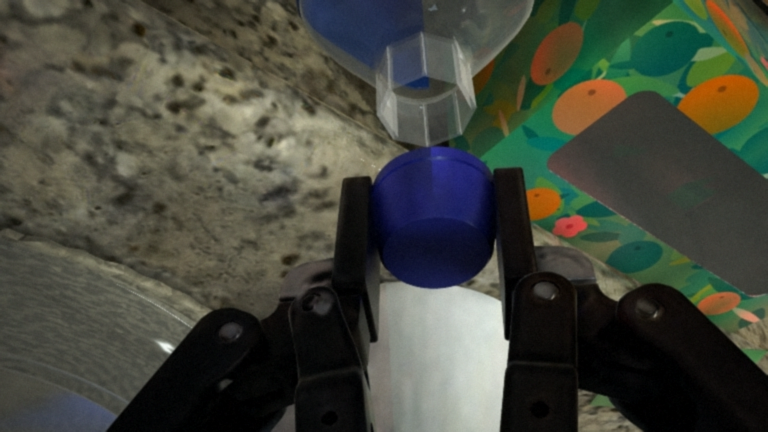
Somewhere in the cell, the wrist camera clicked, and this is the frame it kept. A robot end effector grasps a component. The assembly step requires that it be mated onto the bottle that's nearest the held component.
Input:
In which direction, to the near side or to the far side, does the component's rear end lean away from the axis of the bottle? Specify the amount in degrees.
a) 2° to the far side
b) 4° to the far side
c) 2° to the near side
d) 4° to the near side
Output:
d
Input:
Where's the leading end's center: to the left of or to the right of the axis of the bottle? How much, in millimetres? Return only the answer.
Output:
0 mm
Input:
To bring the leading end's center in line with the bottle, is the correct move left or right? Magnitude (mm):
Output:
0 mm
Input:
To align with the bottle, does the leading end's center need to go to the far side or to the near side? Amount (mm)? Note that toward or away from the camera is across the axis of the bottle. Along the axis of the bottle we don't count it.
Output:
near side, 10 mm
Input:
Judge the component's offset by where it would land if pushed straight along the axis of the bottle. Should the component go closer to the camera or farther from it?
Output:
Closer
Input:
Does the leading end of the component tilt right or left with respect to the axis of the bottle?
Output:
right
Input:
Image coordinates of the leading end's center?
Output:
(433, 191)
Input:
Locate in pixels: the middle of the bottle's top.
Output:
(426, 111)
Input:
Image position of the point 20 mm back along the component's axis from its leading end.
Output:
(436, 249)
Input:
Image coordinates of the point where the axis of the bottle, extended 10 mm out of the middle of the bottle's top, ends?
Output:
(428, 137)
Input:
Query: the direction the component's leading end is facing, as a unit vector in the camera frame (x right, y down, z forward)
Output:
[0.02, -0.71, 0.71]
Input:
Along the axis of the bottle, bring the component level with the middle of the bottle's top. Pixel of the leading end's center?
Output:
(429, 139)
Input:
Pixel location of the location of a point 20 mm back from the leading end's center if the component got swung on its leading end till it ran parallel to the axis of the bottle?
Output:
(438, 253)
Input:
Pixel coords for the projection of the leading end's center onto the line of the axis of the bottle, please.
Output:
(430, 164)
